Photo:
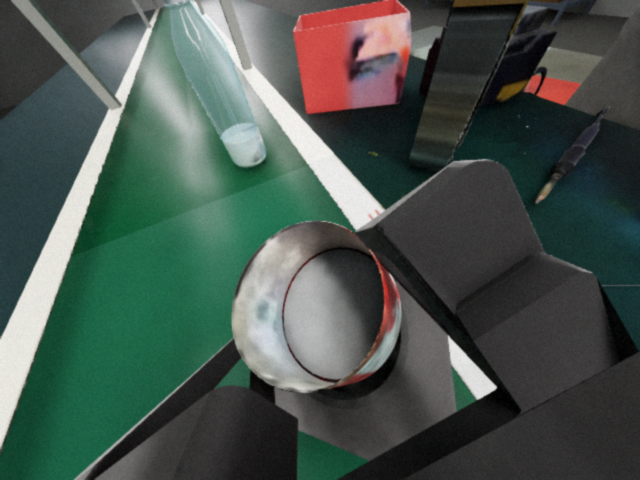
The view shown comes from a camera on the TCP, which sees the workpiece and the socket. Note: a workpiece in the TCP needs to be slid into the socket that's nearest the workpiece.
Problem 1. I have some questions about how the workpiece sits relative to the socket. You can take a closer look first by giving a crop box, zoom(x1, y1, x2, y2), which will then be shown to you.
zoom(270, 190, 520, 440)
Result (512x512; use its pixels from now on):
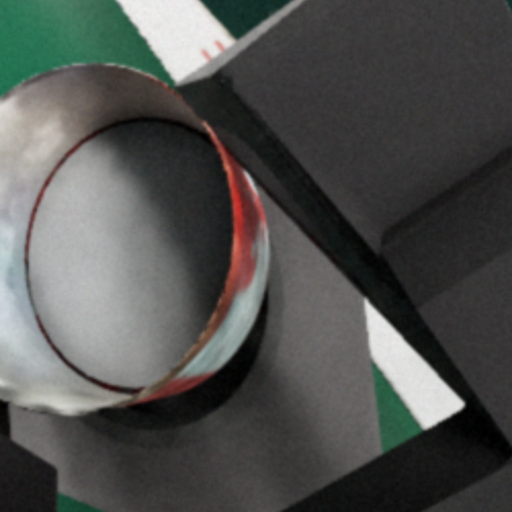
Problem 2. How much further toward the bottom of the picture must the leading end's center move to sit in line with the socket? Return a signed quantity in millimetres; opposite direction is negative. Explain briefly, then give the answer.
Leading end at (129, 236), socket at (134, 274)
Gap along the axis ≈ 16.2 mm
Pushed straight in, it lands at (146, 243)
Its miss has a component of 33.1 px toward the top of the picture
Scale that way ≈ 3.05 px/mm
Offset = 33.1 / 3.05 = 10.9 mm
Final answer: 10.9
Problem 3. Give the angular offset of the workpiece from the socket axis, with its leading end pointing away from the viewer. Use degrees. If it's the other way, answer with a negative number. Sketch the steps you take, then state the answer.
Leading end at (129, 236)
30 mm back along its center line: (76, 215)
If it were straight, that would be at (85, 218)
The difference has a component of 10.2 px away from the viewer
At about 3.29 px/mm, that's 10.2 / 3.29 = 3.1 mm
Its tail end leans asin(3.1 / 30) = 6° that way, so its leading end points toward the viewer
Final answer: -6
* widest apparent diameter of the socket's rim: 273 px
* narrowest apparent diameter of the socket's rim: 235 px
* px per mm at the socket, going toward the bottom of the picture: 3.1
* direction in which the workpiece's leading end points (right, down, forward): [0.52, 0.43, 0.74]
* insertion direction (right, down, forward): [0.43, 0.42, 0.80]
